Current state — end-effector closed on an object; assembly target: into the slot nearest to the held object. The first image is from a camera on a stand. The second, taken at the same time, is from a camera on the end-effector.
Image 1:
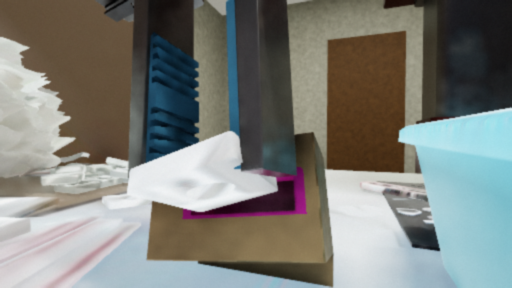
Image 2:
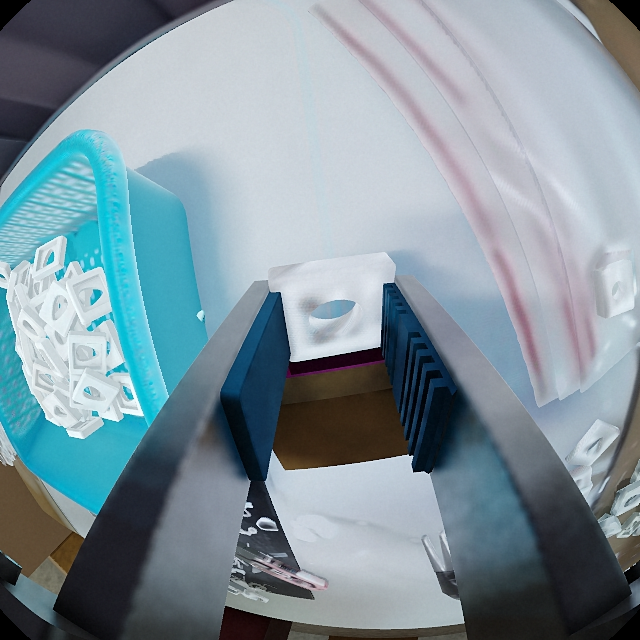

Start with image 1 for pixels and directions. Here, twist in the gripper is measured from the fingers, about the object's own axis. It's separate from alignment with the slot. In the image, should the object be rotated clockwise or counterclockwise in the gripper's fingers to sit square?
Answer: clockwise
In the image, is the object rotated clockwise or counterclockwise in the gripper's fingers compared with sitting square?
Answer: counterclockwise
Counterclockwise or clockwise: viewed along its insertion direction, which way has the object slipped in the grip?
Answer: It has slipped counterclockwise in the grip.
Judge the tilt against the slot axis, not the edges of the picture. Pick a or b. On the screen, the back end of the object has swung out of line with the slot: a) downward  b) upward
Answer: b
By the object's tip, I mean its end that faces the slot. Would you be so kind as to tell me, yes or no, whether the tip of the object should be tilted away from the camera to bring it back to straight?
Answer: Yes
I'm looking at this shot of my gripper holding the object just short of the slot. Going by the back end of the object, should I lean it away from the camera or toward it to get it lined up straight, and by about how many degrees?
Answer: Toward the camera, 10°
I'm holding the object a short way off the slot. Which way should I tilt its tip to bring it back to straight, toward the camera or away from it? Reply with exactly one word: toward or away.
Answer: away
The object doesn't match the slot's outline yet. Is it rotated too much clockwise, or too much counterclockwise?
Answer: It's rotated too much counterclockwise.
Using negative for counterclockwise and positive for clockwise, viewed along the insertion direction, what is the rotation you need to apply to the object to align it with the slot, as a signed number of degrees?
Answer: +9°
